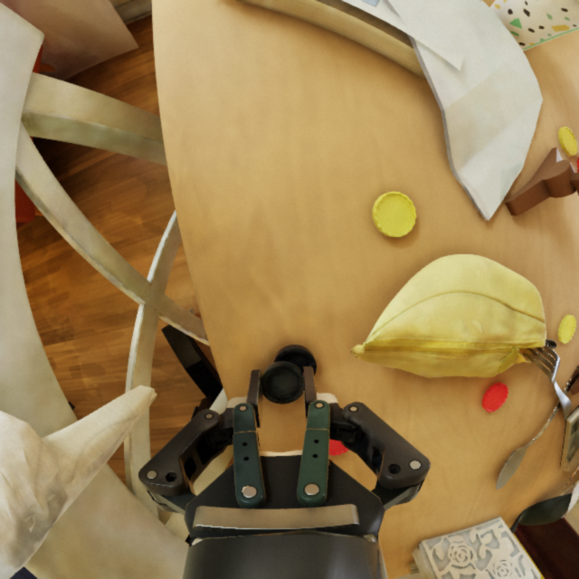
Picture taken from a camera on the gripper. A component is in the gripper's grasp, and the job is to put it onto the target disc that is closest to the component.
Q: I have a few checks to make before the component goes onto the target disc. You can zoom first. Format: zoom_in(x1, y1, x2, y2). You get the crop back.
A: zoom_in(220, 310, 340, 430)
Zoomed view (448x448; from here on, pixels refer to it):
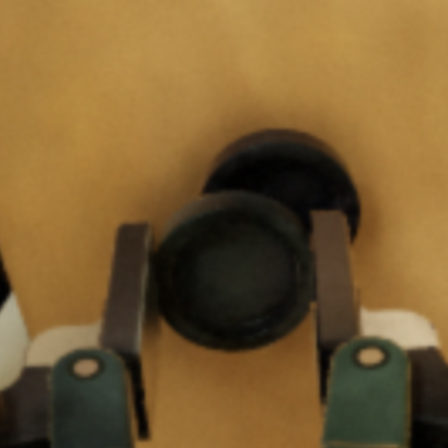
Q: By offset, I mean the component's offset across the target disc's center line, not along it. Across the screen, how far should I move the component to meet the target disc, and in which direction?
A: 9.3 mm to the right
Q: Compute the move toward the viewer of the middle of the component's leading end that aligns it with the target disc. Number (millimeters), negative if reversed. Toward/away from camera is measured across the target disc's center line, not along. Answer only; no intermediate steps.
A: 7.6
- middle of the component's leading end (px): (233, 263)
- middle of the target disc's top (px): (279, 218)
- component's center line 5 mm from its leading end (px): (234, 276)
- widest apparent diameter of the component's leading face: 164 px
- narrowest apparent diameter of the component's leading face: 142 px
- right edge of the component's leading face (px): (315, 257)
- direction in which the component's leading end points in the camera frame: [-0.05, -0.19, 0.98]
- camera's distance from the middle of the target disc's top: 21.2 cm
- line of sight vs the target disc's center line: 26°
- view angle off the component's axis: 29°
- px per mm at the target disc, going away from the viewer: 4.7
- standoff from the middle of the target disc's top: 3.1 mm
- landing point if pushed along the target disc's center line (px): (233, 256)
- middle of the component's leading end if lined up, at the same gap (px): (279, 225)
